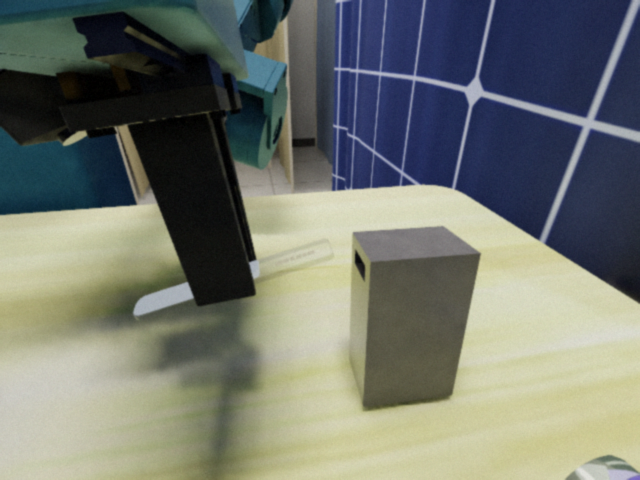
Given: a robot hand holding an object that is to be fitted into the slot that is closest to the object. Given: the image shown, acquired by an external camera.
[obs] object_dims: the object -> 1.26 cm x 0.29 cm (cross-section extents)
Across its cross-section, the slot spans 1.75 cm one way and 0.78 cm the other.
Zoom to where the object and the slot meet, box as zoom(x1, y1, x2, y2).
zoom(240, 140, 400, 300)
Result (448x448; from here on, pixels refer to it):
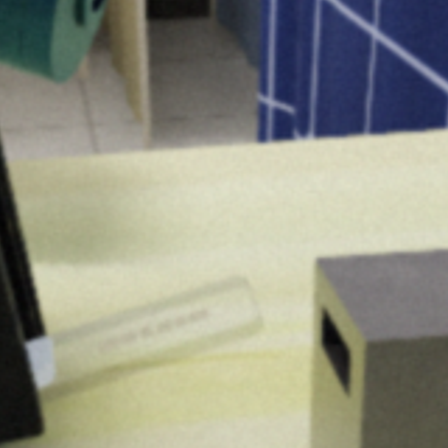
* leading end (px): (254, 300)
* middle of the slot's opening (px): (335, 349)
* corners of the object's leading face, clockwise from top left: (244, 271), (262, 318), (265, 331), (248, 284)
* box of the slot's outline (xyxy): [321, 303, 351, 399]
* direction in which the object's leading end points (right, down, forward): [0.95, -0.31, 0.02]
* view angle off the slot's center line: 76.5°
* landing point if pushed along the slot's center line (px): (329, 295)

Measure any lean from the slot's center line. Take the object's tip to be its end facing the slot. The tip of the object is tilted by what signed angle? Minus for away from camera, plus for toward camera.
+6.6°

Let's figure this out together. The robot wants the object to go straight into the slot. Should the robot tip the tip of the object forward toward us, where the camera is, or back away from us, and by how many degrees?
Back away from us, 6.6 degrees.

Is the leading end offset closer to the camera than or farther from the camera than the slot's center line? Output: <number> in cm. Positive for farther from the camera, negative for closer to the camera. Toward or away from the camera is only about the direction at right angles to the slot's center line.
0.09

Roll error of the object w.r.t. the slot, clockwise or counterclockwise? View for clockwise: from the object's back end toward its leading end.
clockwise

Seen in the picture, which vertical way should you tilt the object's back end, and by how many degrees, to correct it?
Up, 13.5°

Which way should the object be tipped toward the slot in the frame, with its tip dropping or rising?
dropping
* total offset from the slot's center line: 0.85 cm
